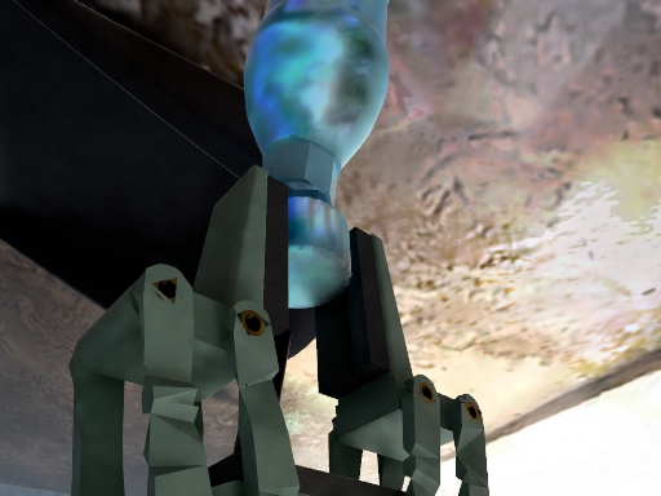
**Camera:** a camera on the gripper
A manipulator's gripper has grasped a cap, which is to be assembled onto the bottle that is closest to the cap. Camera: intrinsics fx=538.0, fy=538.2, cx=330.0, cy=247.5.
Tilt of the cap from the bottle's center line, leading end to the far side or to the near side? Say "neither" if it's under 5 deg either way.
far side
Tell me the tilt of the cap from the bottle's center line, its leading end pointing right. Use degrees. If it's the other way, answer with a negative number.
-7
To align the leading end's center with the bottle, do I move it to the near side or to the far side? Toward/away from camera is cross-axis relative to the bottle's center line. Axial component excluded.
far side
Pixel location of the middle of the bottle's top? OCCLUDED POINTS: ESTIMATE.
(295,203)
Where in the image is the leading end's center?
(298,231)
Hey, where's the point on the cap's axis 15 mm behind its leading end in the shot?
(298,268)
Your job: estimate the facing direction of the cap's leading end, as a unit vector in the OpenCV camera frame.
[-0.04, -0.76, 0.64]
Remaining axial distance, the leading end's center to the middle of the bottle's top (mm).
13.0 mm
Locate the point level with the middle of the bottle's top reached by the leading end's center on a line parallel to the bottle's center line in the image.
(303,200)
